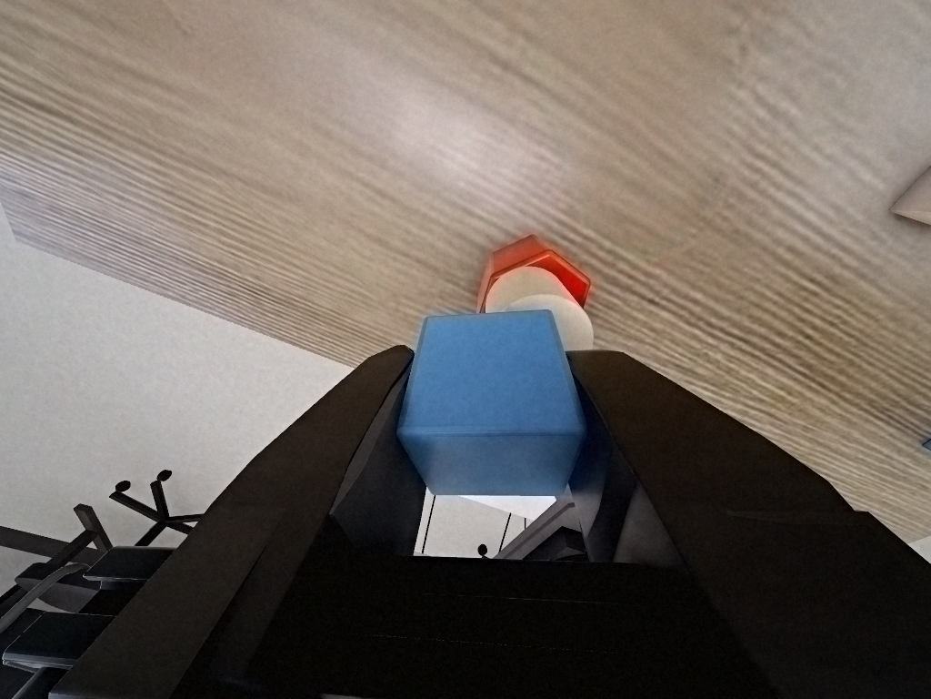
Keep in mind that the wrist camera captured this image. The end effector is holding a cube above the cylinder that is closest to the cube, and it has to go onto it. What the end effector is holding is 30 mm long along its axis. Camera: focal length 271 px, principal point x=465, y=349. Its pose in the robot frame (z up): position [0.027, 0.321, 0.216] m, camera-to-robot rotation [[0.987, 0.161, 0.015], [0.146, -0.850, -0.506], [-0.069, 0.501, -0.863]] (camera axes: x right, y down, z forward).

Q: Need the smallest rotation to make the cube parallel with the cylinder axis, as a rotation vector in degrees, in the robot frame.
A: [-14, -4, 0]

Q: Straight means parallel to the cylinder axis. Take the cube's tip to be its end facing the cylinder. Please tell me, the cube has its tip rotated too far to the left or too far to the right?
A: Too far to the right.

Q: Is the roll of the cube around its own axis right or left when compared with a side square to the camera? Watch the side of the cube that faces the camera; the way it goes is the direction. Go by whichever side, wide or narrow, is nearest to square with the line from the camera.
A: left

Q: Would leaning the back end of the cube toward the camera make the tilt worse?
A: No

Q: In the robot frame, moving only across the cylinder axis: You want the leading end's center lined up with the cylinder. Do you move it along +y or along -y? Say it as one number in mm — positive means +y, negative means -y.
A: 2.6

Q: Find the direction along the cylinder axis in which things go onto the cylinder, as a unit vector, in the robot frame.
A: [0.00, 0.00, -1.00]

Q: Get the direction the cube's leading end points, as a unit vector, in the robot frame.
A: [-0.06, 0.24, -0.97]

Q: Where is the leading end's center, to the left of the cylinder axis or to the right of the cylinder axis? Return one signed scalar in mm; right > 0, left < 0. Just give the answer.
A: -13.0

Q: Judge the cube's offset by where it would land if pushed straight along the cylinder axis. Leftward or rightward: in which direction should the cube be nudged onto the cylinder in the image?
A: Rightward

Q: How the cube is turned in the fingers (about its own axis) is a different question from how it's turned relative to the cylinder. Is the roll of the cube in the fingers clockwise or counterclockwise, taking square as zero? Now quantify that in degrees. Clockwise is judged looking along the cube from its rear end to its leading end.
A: clockwise, 1°

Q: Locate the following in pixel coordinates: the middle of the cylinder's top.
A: x=538, y=346

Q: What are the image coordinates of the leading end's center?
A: x=489, y=354

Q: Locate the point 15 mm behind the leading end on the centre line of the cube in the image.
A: x=490, y=403

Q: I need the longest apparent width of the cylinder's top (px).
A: 111 px

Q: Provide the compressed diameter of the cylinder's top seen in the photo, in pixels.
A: 92 px

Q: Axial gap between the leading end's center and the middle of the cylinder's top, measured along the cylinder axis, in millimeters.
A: 4.3 mm
